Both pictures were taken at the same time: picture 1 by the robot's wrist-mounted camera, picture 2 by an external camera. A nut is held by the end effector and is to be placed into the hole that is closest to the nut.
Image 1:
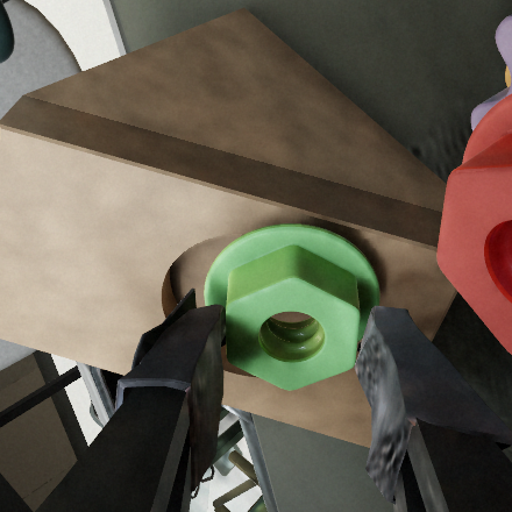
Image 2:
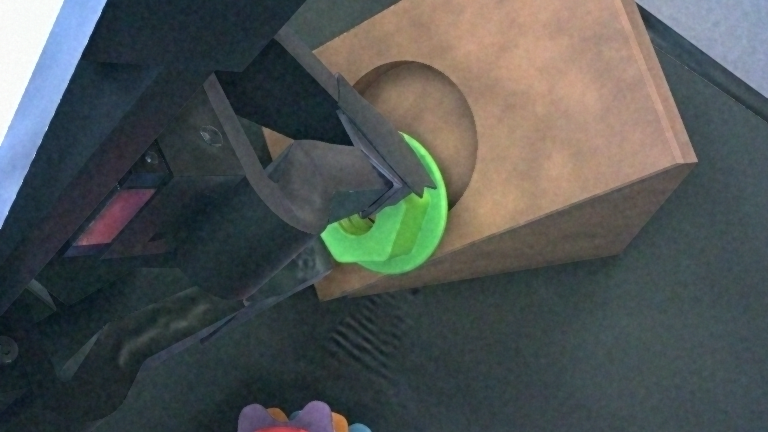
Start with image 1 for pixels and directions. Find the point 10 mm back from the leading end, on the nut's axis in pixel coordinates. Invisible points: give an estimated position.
(291, 327)
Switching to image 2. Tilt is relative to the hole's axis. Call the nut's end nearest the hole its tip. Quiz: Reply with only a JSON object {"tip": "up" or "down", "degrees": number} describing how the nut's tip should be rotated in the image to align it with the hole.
{"tip": "down", "degrees": 5}
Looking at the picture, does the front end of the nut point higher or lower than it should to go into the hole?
higher
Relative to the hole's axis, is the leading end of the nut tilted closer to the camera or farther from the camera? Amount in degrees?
4° closer
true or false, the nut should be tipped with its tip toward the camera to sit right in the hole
false
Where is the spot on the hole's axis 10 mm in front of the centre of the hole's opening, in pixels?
(379, 145)
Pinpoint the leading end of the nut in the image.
(386, 200)
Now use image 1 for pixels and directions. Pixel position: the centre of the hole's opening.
(251, 310)
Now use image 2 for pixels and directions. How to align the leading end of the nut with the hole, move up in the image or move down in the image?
Up
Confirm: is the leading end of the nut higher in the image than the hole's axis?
No
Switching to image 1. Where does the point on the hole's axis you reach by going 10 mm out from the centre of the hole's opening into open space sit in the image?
(244, 342)
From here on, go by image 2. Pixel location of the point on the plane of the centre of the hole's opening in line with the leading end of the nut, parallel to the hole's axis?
(396, 199)
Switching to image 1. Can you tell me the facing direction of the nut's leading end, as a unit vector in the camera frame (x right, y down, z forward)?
[0.08, -0.49, 0.87]
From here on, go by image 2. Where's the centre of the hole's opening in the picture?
(401, 144)
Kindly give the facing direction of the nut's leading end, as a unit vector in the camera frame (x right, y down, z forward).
[0.57, -0.16, 0.81]
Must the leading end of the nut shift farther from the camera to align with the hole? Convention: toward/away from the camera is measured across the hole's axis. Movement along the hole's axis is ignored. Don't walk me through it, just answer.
No
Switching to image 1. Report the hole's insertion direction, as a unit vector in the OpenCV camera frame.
[0.19, -0.52, 0.84]
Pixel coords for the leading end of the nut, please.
(291, 293)
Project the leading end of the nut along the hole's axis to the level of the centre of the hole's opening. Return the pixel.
(293, 277)
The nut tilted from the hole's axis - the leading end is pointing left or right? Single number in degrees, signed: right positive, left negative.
-6
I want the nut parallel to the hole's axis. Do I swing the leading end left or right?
Right
